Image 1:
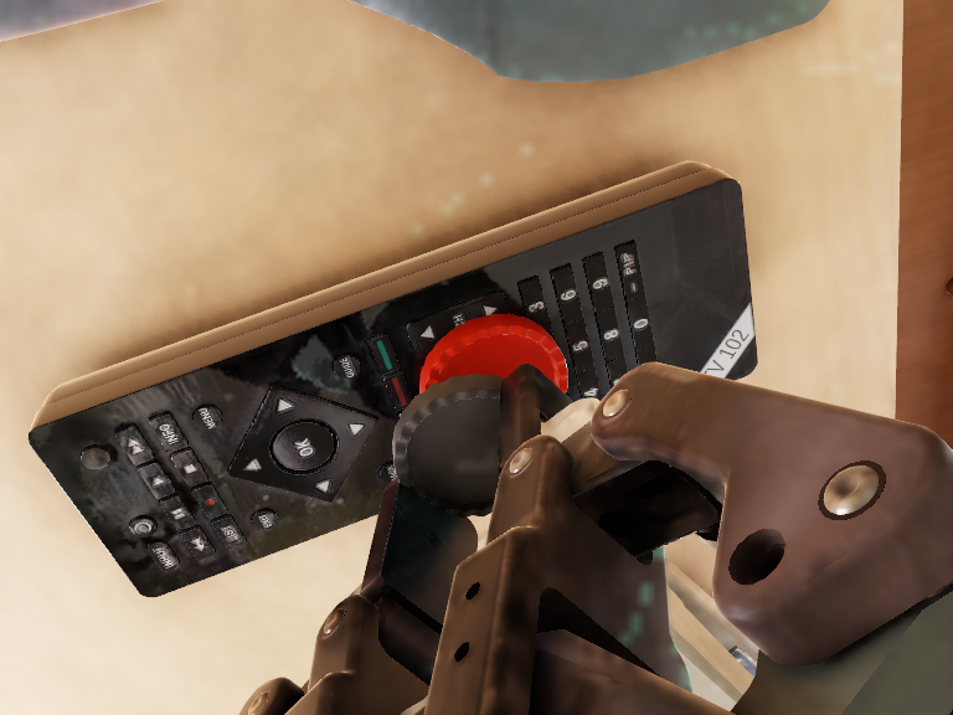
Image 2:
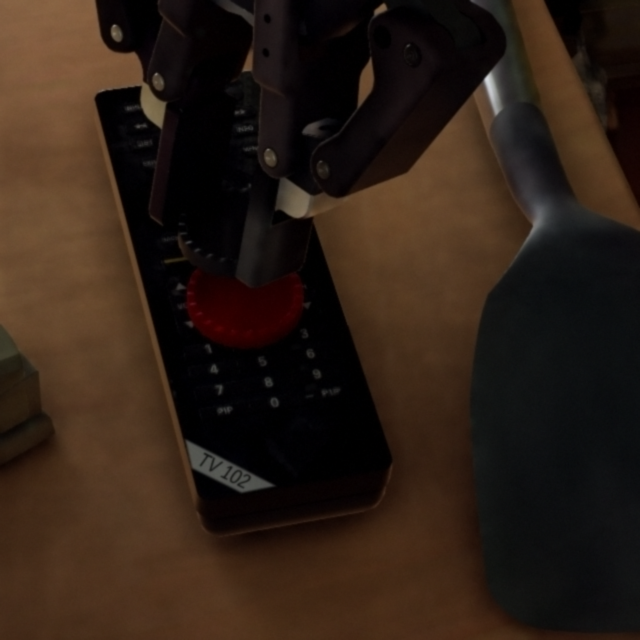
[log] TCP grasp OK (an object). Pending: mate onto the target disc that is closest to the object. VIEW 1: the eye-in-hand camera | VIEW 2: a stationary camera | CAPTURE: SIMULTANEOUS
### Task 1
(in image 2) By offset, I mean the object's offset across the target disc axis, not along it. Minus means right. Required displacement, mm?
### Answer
-2.8 mm
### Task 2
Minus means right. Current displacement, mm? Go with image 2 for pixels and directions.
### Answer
2.8 mm
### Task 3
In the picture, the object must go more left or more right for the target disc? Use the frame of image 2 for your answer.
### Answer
More right
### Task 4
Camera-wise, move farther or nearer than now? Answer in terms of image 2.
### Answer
Nearer
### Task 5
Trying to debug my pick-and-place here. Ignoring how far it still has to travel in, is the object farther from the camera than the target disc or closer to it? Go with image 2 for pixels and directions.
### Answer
Farther
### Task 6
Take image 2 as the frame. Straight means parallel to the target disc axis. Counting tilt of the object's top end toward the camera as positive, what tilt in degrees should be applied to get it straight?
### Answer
7°
